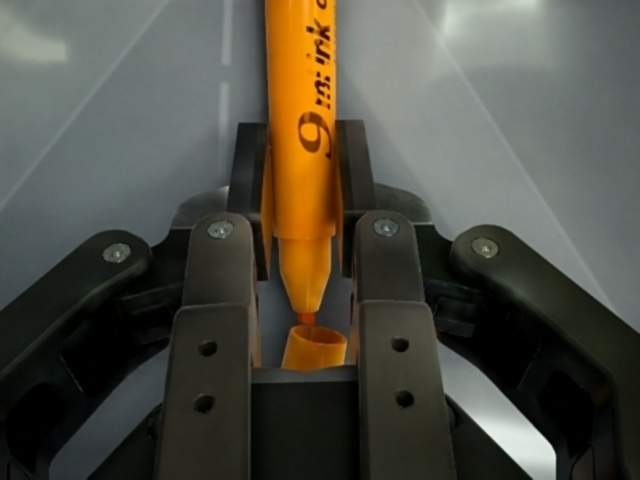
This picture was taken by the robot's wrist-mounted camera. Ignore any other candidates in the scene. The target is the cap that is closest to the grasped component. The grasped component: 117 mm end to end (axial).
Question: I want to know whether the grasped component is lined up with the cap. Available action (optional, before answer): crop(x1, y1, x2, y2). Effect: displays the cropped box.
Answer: crop(210, 210, 380, 380)
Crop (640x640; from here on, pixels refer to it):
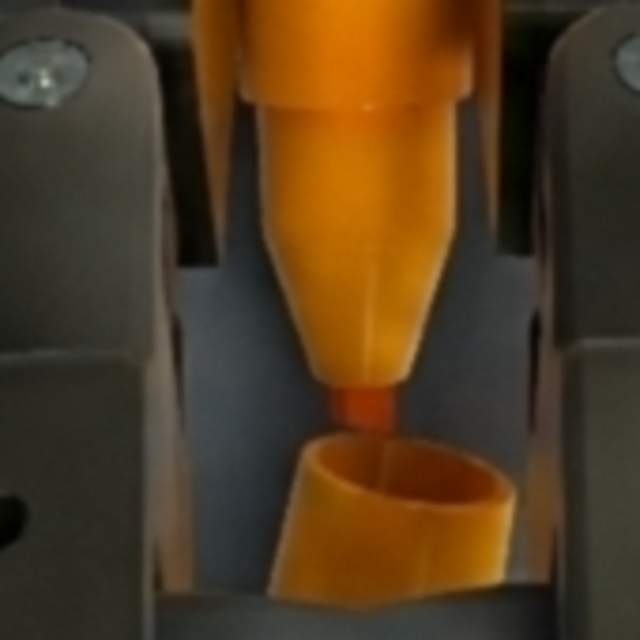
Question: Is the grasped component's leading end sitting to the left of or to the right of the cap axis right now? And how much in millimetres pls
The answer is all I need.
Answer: 3 mm left
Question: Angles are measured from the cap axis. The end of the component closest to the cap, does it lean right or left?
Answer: It leans right.
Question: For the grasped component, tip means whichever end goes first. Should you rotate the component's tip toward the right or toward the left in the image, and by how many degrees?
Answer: Toward the left, 11°
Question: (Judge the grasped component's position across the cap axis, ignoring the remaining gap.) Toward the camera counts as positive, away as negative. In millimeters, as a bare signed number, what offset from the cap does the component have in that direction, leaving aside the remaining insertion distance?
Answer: -2
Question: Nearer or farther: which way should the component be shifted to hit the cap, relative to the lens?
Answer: Nearer
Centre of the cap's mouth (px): [408, 469]
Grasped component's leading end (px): [368, 439]
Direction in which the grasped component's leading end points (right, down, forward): [0.01, 0.99, 0.15]
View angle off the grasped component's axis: 72°
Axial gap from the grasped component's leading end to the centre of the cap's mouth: 1 mm
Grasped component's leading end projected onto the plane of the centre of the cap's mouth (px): [366, 453]
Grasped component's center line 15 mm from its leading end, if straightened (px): [405, 245]
